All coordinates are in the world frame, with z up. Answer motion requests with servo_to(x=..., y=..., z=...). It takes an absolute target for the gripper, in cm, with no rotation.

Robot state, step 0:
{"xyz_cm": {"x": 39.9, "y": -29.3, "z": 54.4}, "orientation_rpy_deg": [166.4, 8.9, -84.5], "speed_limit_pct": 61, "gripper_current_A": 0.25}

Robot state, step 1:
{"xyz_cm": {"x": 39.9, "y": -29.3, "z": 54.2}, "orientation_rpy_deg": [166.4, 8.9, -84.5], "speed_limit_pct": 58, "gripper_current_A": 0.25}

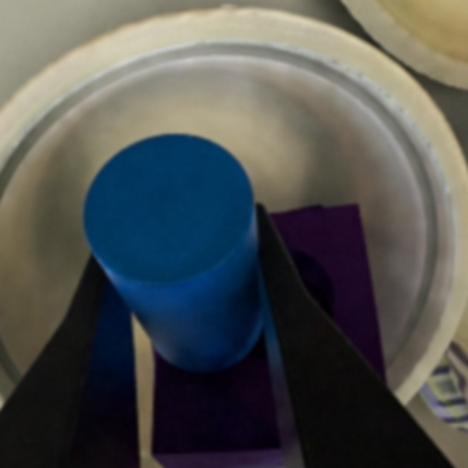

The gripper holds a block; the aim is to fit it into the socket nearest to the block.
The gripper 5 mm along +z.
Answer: servo_to(x=39.9, y=-29.3, z=54.7)

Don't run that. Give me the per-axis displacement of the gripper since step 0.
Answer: {"x": 0.0, "y": 0.0, "z": -0.2}
